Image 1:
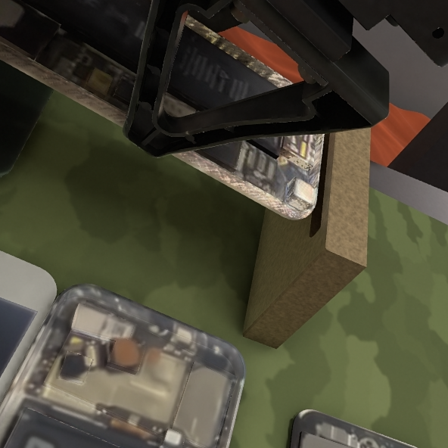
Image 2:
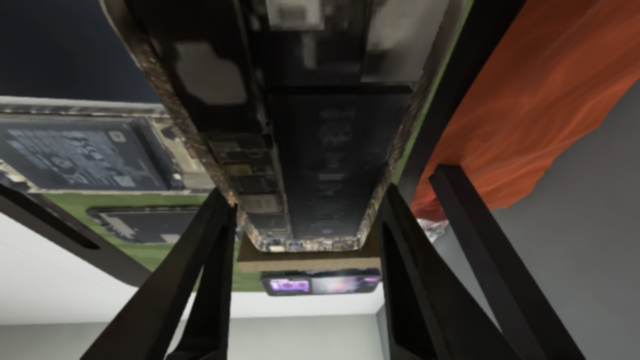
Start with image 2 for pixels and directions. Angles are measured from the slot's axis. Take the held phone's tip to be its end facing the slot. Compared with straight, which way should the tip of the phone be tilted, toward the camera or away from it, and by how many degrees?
Toward the camera, 7°

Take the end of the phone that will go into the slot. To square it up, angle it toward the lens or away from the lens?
Toward the lens

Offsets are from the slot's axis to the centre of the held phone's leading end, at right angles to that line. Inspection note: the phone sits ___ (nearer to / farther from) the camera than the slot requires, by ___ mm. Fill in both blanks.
Nearer to, 1.6 mm
